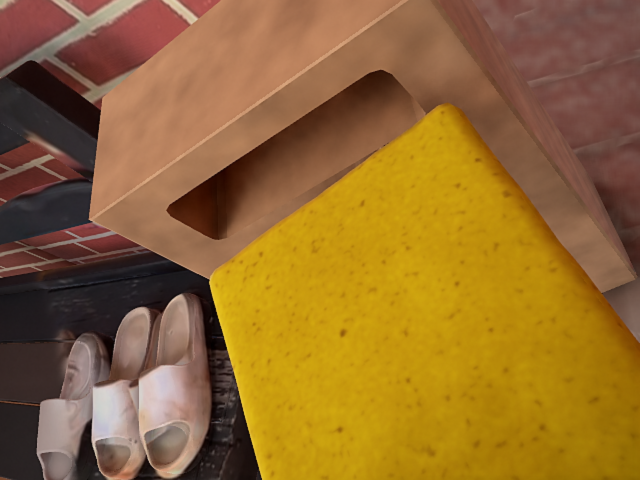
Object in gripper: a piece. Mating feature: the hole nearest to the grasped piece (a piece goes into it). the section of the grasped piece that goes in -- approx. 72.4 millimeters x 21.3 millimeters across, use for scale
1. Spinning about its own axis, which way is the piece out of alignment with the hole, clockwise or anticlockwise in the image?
It's out clockwise.

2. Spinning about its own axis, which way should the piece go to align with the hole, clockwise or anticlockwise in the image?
It should go anticlockwise.

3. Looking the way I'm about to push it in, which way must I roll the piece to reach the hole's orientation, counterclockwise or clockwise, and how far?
Counterclockwise, 5°.

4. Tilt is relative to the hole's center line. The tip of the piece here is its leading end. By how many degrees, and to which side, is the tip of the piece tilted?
12° to the left

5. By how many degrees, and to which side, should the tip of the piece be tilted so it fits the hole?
12° to the right

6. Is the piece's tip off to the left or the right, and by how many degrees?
The left, 12°

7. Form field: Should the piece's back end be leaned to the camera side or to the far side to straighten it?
The back end should be leaned 4° to the far side.

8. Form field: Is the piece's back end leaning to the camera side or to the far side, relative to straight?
The back end leans 4° to the camera side.

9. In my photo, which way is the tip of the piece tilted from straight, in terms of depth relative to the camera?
Away from the camera

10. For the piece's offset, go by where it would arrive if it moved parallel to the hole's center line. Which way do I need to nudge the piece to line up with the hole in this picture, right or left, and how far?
Left, 11.1 mm

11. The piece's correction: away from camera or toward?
Away from the camera.
